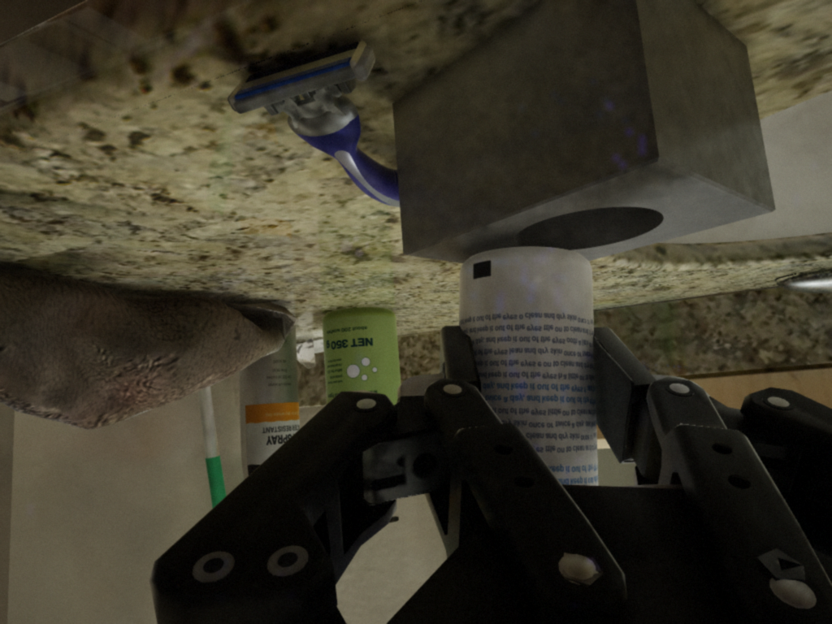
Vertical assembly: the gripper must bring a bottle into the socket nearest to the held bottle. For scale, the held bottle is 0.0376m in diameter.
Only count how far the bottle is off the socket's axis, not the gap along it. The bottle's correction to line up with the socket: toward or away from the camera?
Toward

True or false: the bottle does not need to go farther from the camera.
True

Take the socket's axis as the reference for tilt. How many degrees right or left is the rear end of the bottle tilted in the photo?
5° left.

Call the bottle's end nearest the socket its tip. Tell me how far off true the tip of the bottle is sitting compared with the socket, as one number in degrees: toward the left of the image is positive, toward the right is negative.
-5°

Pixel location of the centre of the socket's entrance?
[586, 231]

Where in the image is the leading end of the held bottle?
[524, 260]

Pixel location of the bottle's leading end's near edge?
[519, 243]

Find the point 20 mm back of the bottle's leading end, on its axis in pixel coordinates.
[525, 328]

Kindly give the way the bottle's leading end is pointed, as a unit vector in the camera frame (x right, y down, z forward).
[0.02, -0.99, 0.16]

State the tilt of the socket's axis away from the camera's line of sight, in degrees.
75

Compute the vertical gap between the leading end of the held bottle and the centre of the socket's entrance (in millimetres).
3.3

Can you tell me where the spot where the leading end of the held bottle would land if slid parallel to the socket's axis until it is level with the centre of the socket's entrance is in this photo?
[523, 249]
